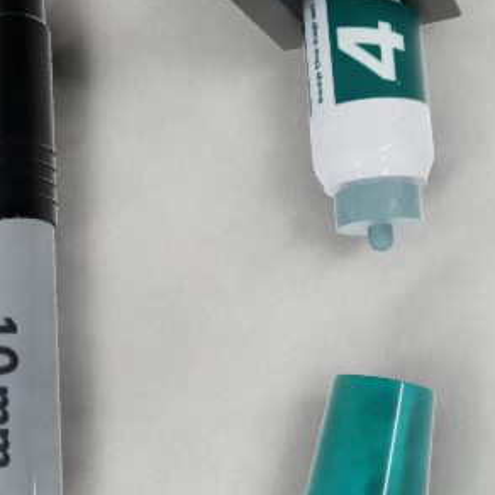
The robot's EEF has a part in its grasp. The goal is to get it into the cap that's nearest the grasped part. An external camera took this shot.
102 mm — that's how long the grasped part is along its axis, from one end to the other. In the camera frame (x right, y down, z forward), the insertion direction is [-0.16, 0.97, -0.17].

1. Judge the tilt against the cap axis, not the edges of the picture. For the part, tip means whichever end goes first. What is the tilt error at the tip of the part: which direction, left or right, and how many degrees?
Right, 14°
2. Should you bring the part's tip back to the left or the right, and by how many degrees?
The left, 14°
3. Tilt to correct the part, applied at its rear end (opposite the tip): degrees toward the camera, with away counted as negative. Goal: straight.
-5°
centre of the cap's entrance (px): (384, 384)
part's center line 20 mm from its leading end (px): (369, 116)
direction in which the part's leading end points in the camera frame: [0.09, 0.99, -0.10]
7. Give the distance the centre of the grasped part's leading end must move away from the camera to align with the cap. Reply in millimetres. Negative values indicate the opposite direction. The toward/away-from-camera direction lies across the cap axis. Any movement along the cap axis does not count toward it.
2.8
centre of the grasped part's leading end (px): (382, 252)
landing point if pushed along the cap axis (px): (361, 378)
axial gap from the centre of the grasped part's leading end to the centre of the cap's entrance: 18.4 mm
